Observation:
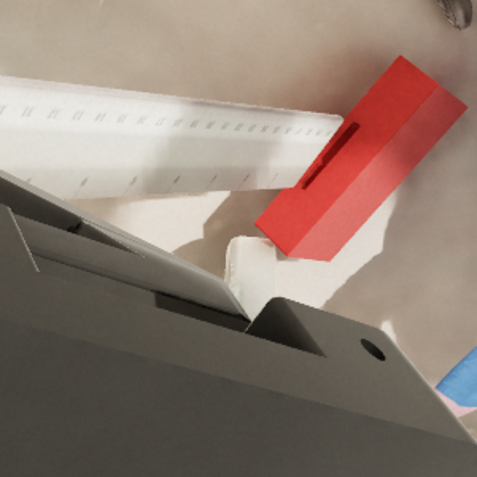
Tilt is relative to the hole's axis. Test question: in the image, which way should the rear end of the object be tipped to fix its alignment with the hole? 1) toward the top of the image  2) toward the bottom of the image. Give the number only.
1

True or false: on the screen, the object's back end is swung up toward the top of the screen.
False

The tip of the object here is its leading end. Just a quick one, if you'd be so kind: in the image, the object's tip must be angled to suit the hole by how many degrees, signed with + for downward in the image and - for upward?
+7°

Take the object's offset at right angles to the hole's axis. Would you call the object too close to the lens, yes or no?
Yes

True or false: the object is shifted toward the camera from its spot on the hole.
True

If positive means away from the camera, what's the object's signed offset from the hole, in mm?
-2.3 mm

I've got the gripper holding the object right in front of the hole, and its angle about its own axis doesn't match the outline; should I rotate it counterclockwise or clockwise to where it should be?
Rotate it 2° clockwise.

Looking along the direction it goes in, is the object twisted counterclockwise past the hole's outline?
Yes.

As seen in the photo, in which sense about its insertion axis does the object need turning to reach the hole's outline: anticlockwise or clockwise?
clockwise
